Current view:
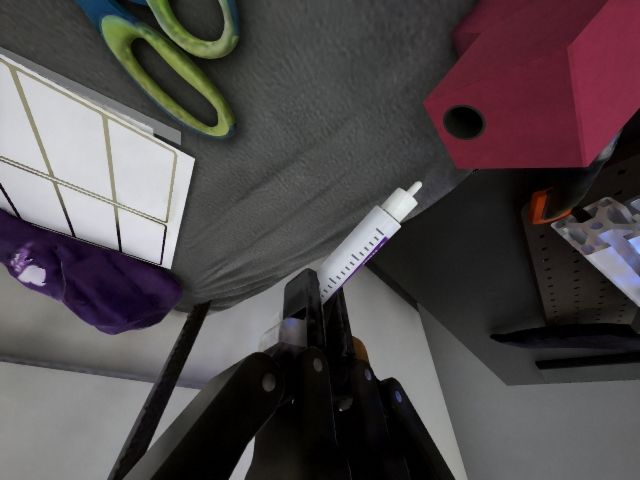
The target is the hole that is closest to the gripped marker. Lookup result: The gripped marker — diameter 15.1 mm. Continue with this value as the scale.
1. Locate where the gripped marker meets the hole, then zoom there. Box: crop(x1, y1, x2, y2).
crop(320, 110, 540, 330)
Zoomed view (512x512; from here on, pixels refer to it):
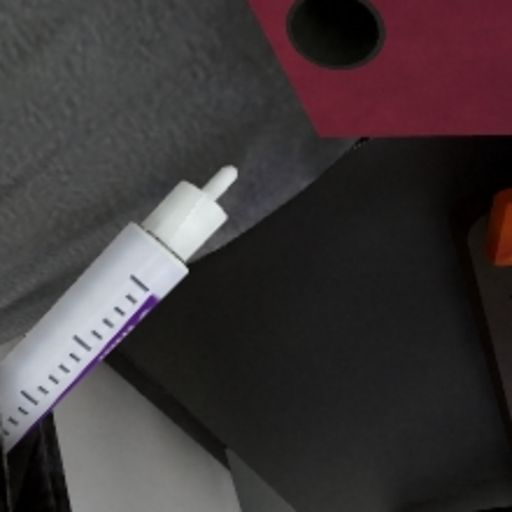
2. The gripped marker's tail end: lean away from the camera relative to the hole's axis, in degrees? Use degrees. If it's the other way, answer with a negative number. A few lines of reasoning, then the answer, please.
If it were straight, the gripped marker would be seen about 63° from end-on
It's seen about 76° from end-on
Its tail end leans 76 - 63 = 13° farther from the camera, so its leading end points closer to the camera
Answer: 13
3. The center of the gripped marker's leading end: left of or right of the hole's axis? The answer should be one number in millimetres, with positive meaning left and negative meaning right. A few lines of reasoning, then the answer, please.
Leading end at (234, 167), hole at (332, 31)
Gap along the axis ≈ 31.6 mm
Pushed straight in, it lands at (345, 38)
Its miss has a component of 14.4 px right
Scale that way ≈ 5.45 px/mm
Offset = 14.4 / 5.45 = 2.6 mm
Answer: -2.6
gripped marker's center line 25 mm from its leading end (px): (140, 266)
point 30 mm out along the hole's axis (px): (227, 153)
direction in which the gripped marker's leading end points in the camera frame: [0.64, -0.73, -0.25]
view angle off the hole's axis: 50°
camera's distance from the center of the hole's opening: 11.9 cm
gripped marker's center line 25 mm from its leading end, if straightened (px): (148, 268)
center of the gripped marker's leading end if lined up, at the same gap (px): (222, 160)
